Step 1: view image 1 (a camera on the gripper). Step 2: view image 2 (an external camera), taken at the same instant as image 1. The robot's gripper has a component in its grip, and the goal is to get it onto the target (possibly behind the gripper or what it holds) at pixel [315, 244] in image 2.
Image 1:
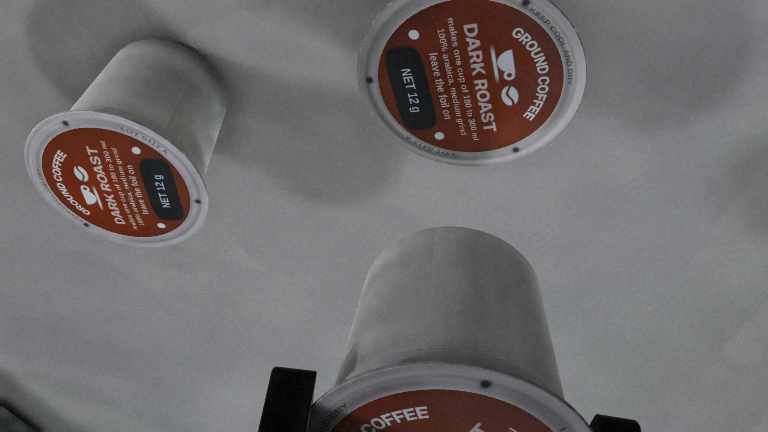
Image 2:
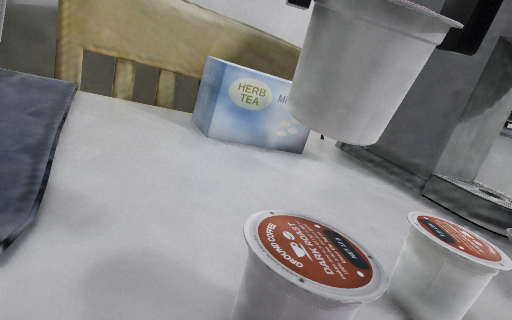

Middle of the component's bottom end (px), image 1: [451, 294]
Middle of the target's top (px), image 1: [468, 84]
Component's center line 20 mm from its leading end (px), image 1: [448, 363]
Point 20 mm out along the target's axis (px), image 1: [464, 142]
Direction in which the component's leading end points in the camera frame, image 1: [0.10, -0.57, 0.81]
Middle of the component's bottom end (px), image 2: [330, 122]
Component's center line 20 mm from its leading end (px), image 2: [352, 72]
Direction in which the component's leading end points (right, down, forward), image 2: [-0.29, 0.84, 0.46]
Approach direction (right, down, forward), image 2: [-0.30, 0.91, 0.28]
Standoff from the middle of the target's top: 38 mm
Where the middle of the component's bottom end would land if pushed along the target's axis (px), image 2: [297, 208]
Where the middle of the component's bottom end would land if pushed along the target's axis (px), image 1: [461, 174]
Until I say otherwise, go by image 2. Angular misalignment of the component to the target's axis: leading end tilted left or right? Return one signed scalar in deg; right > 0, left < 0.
-3
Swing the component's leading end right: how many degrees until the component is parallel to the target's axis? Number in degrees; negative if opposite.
3
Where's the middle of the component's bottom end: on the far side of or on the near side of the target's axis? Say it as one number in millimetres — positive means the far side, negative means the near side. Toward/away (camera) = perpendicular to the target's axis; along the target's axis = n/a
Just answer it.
24
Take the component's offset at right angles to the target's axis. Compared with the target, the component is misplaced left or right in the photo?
Left
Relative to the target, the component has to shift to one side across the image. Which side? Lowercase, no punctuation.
right
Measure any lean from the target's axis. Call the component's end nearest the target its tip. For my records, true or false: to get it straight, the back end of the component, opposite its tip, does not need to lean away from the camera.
False
